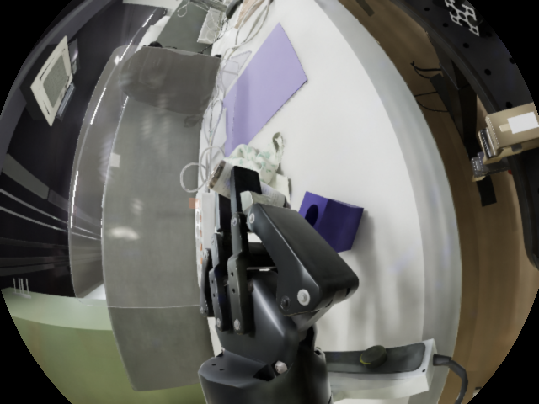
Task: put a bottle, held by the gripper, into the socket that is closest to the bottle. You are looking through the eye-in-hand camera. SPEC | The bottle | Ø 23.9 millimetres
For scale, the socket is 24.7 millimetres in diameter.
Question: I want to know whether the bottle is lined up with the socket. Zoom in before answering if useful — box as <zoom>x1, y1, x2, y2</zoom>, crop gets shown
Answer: <zoom>180, 120, 350, 290</zoom>
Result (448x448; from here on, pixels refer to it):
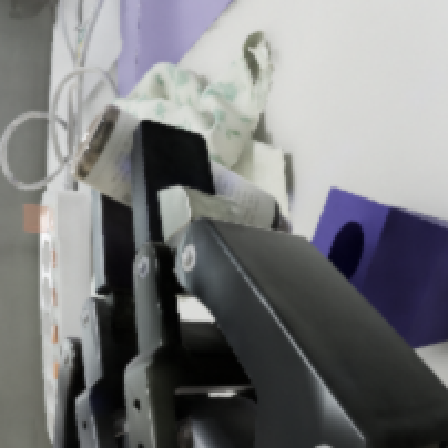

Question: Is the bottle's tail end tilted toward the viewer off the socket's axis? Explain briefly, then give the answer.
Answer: If it were straight, the bottle would be seen about 70° from end-on
It's seen about 59° from end-on
Its tail end leans 70 - 59 = 11° toward the viewer, so its leading end points away from the viewer
=> yes

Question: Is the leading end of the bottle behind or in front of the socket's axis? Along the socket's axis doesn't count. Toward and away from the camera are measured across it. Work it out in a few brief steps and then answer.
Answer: Leading end at (276, 238), socket at (344, 253)
Gap along the axis ≈ 28.3 mm
Pushed straight in, it lands at (347, 260)
Its miss has a component of 5.3 px toward the viewer
Scale that way ≈ 1.32 px/mm
Offset = 5.3 / 1.32 = 4.0 mm
=> in front

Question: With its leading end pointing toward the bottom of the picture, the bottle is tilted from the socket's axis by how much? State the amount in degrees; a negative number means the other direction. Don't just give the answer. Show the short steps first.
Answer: Leading end at (276, 238)
50 mm back along its center line: (146, 169)
If it were straight, that would be at (131, 194)
The difference has a component of 27.3 px toward the top of the picture
At about 3.31 px/mm, that's 27.3 / 3.31 = 8.2 mm
Its tail end leans asin(8.2 / 50) = 9° that way, so its leading end points toward the bottom of the picture
=> +9
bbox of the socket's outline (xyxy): [327, 221, 363, 287]
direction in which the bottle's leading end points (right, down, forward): [0.79, 0.42, 0.44]
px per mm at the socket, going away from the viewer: 1.3
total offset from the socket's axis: 4.5 mm
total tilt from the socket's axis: 15°
